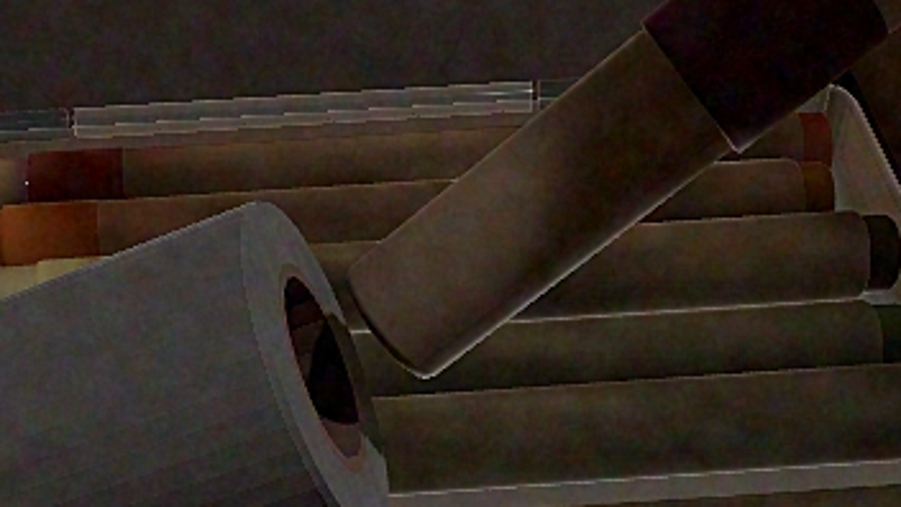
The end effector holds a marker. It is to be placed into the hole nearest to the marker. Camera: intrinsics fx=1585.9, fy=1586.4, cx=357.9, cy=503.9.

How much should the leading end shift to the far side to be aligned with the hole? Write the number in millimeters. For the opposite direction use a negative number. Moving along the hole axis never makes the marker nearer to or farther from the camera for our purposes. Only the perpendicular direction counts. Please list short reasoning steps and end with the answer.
Leading end at x=383, y=328, hole at x=323, y=367
Gap along the axis ≈ 4.0 mm
Pushed straight in, it lands at x=331, y=346
Its miss has a component of 14.5 px to the far side
Scale that way ≈ 3.25 px/mm
Offset = 14.5 / 3.25 = 4.5 mm
=> -4.5
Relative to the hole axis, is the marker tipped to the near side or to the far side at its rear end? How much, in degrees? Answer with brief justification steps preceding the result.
If it were straight, the marker would be seen about 79° from end-on
It's seen about 78° from end-on
Its rear end leans 79 - 78 = 1° to the near side, so its leading end points to the far side
=> 1° to the near side
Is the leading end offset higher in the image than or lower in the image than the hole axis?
Higher
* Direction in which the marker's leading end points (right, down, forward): [-0.77, 0.58, 0.28]
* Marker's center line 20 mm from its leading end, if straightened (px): x=655, y=232
